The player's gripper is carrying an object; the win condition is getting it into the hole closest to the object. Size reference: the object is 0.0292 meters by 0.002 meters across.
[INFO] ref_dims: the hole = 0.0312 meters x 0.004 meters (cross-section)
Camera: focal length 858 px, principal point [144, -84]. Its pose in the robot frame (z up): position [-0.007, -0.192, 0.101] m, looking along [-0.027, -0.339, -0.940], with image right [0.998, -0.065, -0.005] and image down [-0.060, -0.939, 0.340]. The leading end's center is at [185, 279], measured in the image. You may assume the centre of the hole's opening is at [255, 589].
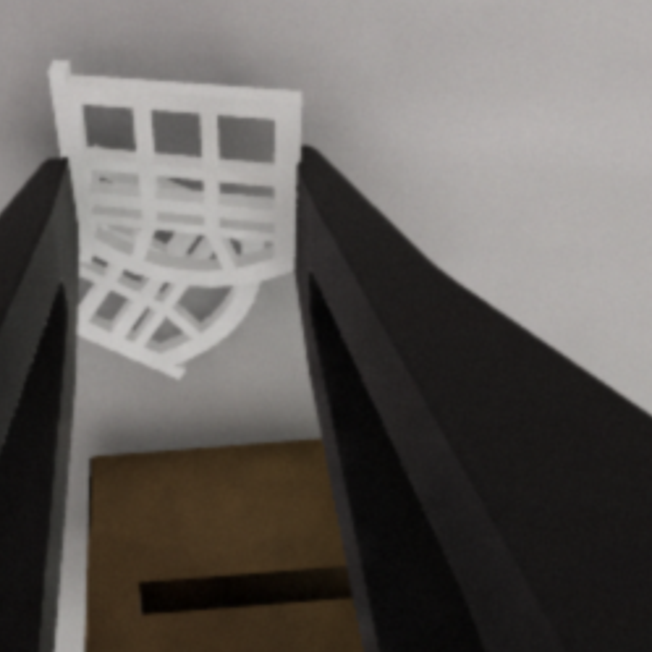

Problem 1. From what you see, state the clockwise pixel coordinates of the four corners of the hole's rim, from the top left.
[139, 582], [366, 564], [375, 596], [139, 615]
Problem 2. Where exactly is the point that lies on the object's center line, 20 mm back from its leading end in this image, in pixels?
[178, 168]
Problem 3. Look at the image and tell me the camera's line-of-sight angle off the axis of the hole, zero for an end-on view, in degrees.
32
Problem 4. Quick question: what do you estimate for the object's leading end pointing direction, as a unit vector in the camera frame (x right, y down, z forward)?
[0.07, 0.88, 0.47]
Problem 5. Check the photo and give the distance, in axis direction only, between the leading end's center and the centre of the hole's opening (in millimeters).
40
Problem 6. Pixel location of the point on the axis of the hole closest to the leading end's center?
[248, 360]
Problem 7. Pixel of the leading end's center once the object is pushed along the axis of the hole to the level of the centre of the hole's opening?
[198, 493]
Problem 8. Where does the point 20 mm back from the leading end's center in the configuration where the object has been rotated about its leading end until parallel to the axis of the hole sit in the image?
[177, 152]
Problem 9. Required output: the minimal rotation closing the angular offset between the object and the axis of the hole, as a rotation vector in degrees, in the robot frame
[-8, 0, 0]
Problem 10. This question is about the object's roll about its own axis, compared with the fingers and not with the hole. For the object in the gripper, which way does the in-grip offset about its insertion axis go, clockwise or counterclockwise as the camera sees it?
clockwise
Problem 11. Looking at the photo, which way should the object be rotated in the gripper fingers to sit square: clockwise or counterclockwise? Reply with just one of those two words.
counterclockwise
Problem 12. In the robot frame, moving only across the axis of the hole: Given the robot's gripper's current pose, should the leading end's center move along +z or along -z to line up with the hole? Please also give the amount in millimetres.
14 mm +z
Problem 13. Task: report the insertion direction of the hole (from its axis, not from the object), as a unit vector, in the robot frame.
[0.00, -1.00, 0.00]
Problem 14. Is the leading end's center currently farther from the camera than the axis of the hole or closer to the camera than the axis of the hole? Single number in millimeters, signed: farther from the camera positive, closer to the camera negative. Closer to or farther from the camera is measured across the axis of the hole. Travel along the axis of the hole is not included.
+13
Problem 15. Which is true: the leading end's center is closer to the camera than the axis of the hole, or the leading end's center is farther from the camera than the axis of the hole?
farther
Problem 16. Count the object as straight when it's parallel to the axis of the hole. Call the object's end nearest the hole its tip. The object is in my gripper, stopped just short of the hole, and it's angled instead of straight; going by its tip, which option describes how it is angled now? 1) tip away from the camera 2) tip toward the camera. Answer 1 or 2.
1
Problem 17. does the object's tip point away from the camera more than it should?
yes
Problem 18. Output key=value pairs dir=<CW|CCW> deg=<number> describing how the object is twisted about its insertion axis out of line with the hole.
dir=CW deg=13
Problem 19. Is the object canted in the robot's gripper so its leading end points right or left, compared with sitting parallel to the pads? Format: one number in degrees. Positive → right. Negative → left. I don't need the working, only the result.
0
